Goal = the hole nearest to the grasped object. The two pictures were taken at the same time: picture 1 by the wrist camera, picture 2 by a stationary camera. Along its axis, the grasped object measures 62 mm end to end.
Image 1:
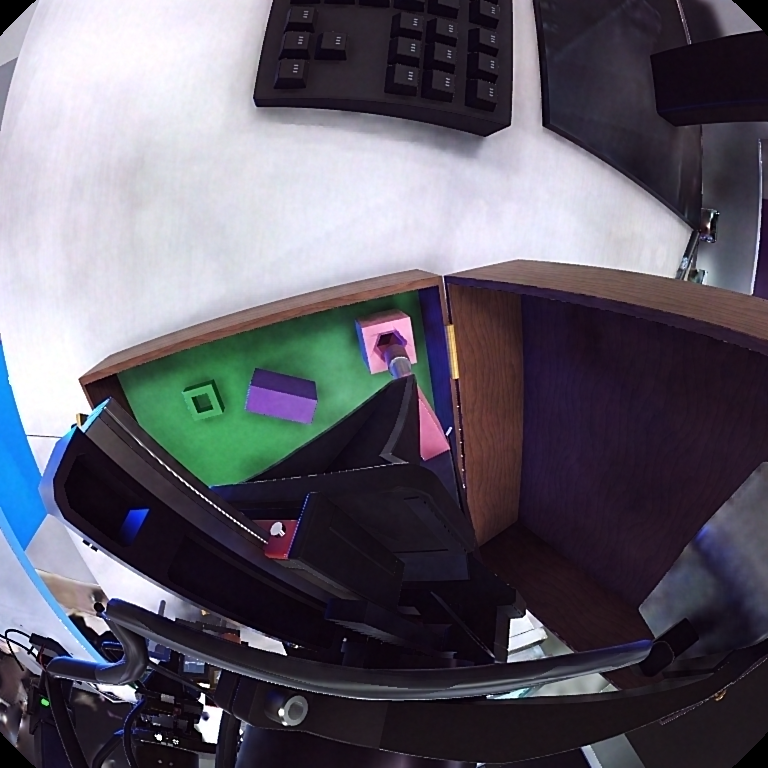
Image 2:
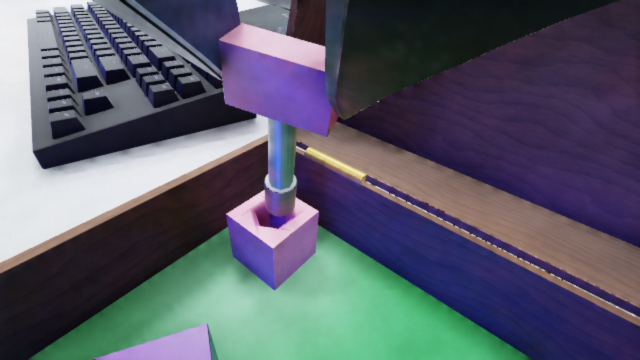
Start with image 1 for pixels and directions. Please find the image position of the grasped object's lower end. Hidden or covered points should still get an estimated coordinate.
(395, 353)
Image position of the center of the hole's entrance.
(390, 346)
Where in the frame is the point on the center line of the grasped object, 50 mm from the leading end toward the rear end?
(416, 413)
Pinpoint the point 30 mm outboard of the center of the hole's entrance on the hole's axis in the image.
(406, 364)
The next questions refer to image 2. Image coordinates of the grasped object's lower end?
(280, 204)
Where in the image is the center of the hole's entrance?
(273, 212)
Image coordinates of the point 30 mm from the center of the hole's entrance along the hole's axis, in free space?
(270, 147)
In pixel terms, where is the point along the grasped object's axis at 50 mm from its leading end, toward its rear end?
(284, 90)
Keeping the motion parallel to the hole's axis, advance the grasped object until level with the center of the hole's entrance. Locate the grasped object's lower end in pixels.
(280, 214)
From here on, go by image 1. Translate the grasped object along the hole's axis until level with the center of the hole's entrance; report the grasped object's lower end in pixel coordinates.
(392, 350)
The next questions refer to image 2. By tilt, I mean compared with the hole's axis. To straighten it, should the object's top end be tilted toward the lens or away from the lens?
Away from the lens, 11 degrees.
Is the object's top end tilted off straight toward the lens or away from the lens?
Toward the lens, 11 degrees.
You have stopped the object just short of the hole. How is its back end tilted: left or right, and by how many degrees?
Right, 2°
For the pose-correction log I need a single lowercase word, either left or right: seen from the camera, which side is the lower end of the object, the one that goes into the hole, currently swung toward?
left
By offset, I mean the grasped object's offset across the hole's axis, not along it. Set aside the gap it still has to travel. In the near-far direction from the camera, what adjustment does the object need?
Move it farther from the camera.
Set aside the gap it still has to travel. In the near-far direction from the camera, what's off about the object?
It's too near the camera.
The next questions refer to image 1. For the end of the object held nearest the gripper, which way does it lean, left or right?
left
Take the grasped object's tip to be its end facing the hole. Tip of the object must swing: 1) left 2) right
1
